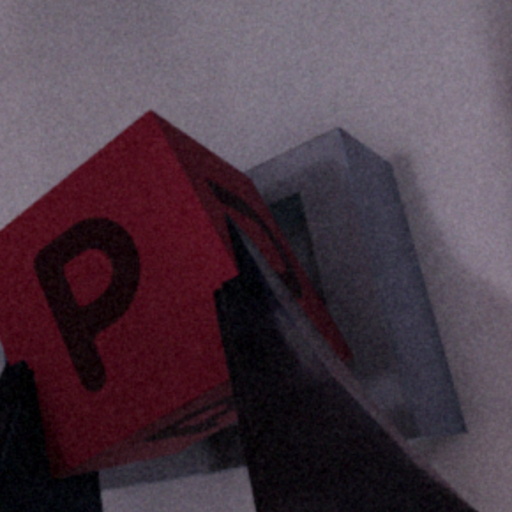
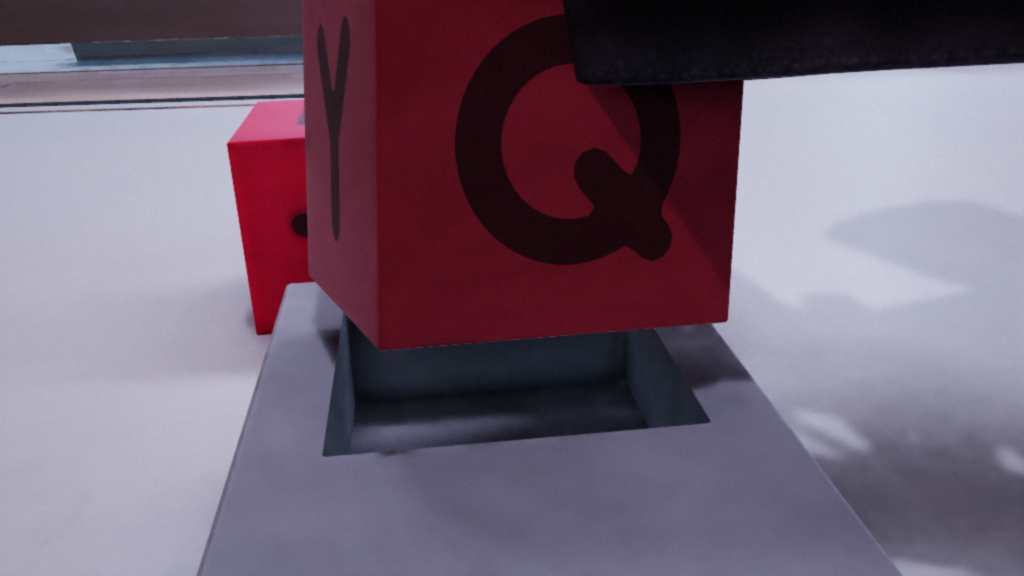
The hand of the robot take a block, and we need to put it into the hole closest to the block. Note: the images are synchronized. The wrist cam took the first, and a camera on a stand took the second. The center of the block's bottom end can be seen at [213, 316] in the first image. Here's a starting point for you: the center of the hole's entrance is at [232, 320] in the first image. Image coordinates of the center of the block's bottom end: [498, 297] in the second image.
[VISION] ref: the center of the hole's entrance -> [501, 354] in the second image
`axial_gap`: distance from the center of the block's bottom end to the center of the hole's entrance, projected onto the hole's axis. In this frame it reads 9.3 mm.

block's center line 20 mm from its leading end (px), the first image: [175, 309]
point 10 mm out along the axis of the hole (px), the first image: [209, 316]
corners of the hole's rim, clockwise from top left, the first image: [142, 259], [299, 191], [349, 400], [170, 438]
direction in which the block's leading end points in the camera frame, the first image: [0.51, 0.12, 0.85]
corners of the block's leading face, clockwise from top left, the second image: [308, 276], [575, 262], [729, 323], [378, 352]
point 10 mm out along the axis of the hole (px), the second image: [498, 295]
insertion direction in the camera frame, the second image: [0.04, 0.93, 0.37]
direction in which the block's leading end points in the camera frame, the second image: [-0.02, 0.98, 0.20]
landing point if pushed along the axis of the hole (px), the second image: [501, 352]
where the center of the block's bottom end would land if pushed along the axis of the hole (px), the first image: [234, 319]

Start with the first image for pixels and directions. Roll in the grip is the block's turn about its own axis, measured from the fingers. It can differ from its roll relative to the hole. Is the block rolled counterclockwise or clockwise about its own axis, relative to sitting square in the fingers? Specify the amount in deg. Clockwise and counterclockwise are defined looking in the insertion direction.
8 deg counterclockwise

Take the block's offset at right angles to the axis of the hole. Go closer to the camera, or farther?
Farther.

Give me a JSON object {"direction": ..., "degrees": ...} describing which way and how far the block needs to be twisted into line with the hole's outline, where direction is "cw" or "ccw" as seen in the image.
{"direction": "cw", "degrees": 15}

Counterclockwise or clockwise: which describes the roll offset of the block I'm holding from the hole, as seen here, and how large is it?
Counterclockwise, 15°.

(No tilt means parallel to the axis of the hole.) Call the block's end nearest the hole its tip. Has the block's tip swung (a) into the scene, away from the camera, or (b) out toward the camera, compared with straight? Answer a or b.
a

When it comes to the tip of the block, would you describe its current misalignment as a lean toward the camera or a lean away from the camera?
Away
